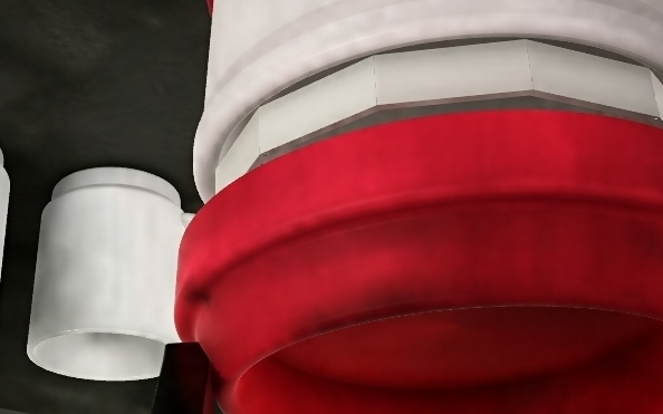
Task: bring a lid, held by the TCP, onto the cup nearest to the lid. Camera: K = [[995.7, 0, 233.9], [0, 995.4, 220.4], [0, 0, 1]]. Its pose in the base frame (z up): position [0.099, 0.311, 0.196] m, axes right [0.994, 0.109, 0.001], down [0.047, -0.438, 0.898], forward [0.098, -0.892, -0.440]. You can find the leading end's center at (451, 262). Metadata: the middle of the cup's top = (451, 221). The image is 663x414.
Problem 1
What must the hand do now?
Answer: Shift the lid 4.9 mm to the far side. Then guide it straight on.

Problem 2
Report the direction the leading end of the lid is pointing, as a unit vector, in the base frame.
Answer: [0.00, -0.03, -1.00]

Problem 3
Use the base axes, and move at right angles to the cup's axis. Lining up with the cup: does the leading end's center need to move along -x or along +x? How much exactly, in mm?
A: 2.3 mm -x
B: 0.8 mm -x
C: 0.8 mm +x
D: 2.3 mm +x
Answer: D

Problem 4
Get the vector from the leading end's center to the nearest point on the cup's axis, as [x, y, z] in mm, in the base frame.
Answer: [2.3, -4.4, 0.0]
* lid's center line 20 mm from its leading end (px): (464, 378)
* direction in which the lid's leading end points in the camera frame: [0.00, -0.89, 0.46]
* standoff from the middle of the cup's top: 9.7 mm
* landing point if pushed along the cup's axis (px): (445, 209)
